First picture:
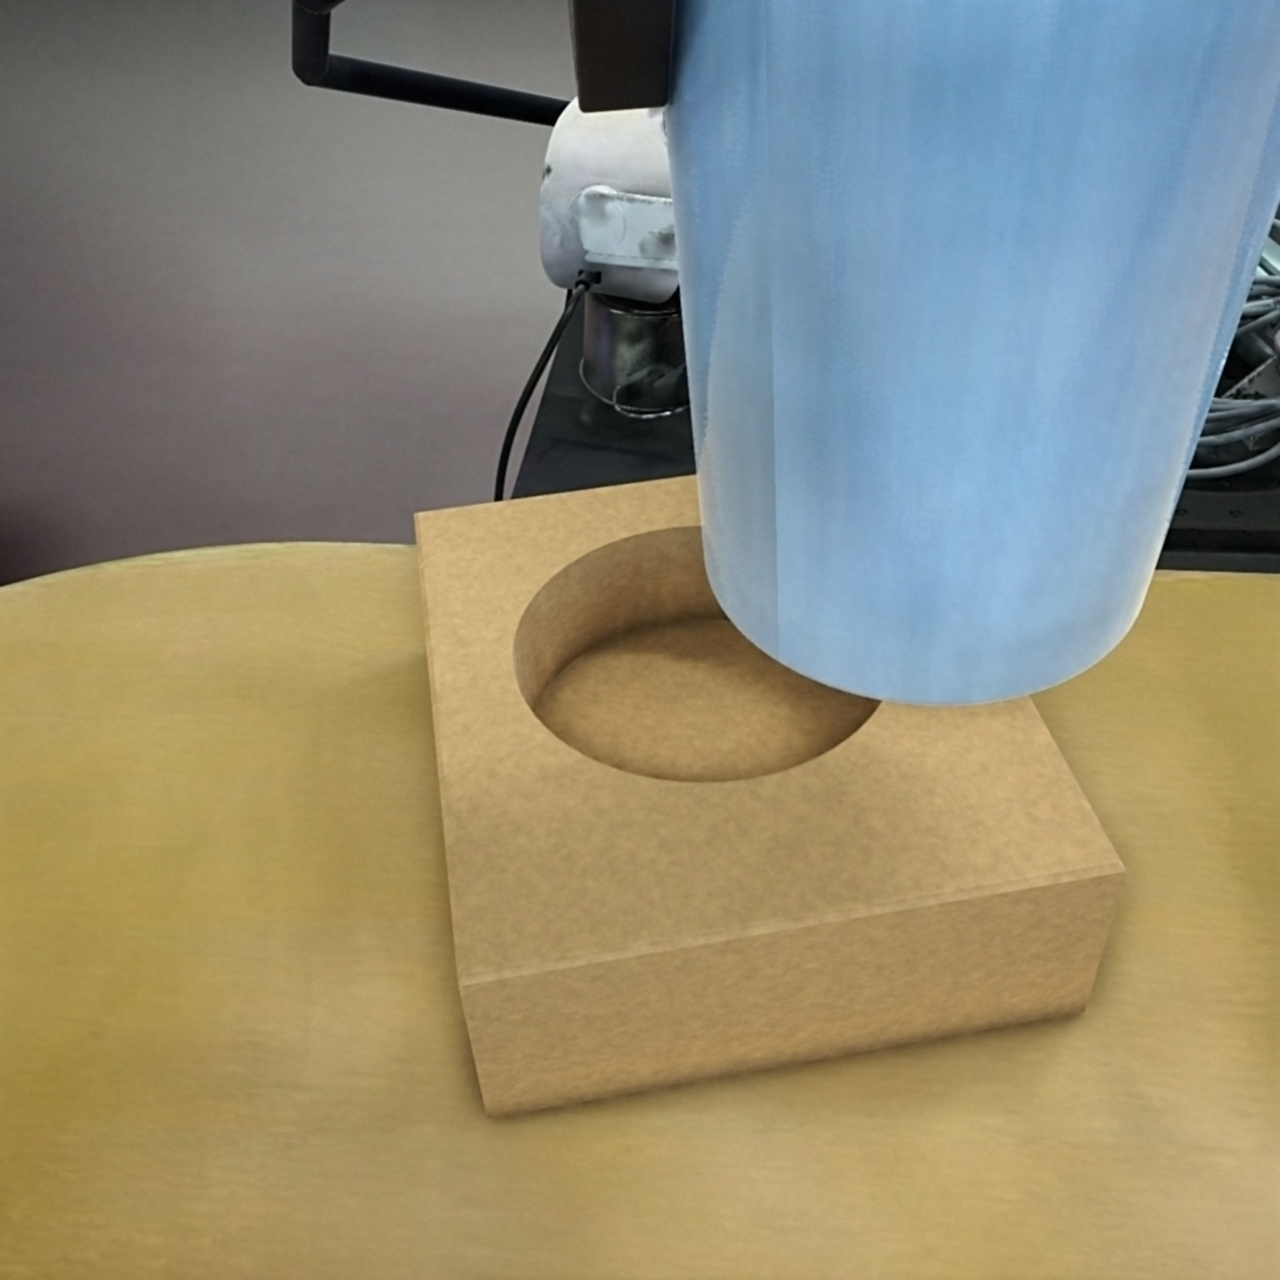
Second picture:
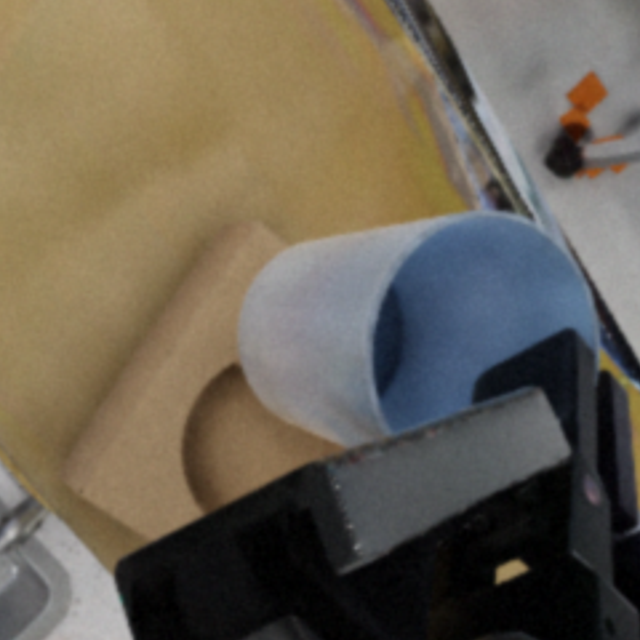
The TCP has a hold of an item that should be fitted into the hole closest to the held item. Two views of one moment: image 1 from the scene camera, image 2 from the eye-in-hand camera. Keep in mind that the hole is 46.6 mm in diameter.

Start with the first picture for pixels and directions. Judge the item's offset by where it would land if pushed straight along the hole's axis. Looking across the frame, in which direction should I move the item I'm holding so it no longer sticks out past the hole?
To the left.

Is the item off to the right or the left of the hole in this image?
The right

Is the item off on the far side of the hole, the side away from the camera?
No

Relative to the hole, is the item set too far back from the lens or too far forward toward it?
Too far forward toward the lens, 18.5 mm.
